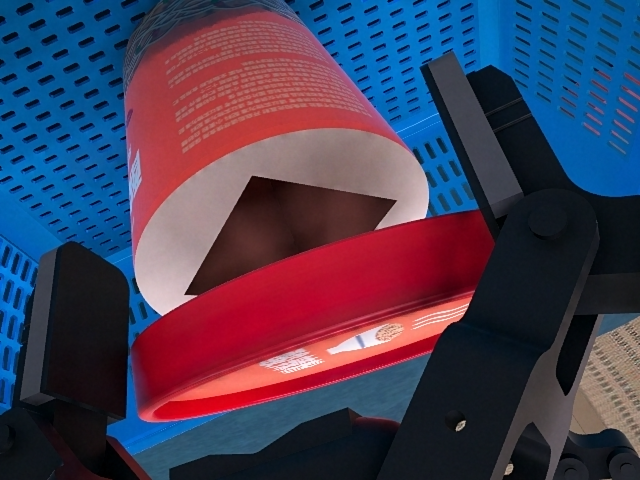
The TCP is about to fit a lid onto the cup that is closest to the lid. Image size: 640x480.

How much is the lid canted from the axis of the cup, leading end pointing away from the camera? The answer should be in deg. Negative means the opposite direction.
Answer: -18.4

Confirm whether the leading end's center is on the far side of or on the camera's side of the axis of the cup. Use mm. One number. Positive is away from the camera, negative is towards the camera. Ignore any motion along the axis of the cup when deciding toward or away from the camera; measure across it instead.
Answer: -31

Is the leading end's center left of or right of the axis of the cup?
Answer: right

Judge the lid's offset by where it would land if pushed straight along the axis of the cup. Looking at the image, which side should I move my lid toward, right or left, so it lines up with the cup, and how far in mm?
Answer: Left, 10 mm

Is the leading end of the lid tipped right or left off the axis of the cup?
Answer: right
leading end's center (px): (348, 300)
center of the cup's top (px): (290, 247)
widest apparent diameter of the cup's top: 308 px
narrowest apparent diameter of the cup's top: 184 px
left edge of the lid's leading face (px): (145, 363)
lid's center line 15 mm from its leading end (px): (364, 352)
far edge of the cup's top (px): (321, 314)
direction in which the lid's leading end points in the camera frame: [-0.28, -0.91, 0.30]
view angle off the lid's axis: 79.2 degrees
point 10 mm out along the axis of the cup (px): (299, 269)
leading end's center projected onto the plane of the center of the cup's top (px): (296, 184)
